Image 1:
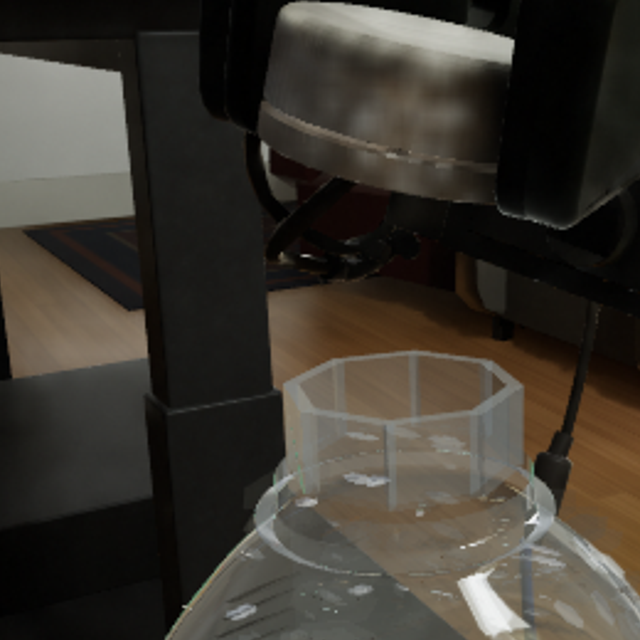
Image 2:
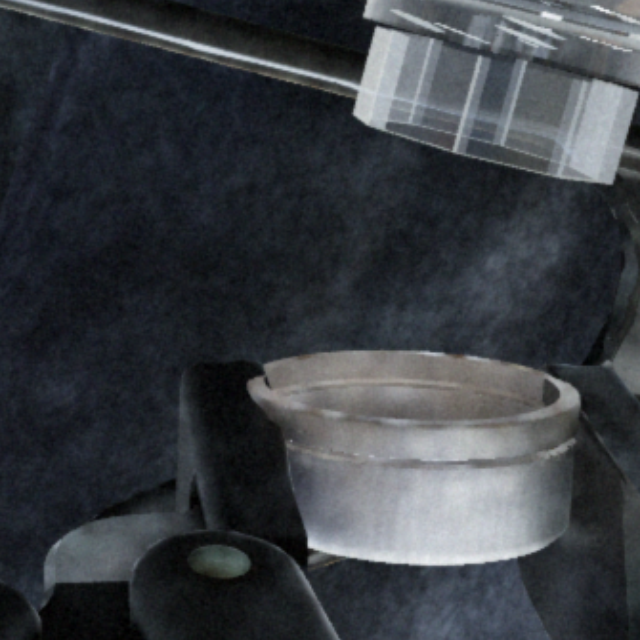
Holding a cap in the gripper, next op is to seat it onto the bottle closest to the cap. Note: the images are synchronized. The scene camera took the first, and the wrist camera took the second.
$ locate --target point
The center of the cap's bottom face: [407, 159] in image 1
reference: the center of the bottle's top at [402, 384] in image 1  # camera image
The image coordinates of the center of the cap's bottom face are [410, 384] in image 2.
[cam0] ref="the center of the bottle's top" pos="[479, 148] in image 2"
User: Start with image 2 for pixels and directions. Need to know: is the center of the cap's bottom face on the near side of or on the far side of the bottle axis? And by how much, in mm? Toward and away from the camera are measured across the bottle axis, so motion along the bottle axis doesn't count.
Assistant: Near side, 5.1 mm

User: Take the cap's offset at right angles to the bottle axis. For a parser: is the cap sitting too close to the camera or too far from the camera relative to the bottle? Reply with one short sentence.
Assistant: It is too close to the camera.

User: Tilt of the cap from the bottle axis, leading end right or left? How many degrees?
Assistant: Left, 12.9°

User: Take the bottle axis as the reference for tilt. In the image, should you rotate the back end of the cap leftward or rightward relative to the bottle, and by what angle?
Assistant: Leftward, 12.9°

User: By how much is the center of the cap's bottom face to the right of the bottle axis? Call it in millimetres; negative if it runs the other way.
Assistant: -0.3
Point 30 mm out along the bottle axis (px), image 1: [393, 61]
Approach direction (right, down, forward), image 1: [0.01, 0.96, 0.29]
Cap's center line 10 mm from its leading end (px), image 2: [406, 496]
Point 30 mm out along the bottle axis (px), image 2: [390, 470]
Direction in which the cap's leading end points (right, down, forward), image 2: [0.01, -0.99, -0.13]
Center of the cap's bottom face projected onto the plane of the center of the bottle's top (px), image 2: [474, 151]
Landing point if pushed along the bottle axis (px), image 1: [412, 368]

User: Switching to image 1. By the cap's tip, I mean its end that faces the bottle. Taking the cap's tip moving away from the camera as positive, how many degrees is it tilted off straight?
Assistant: 5.1°

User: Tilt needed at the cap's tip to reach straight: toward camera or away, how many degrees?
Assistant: Toward, 5.1°
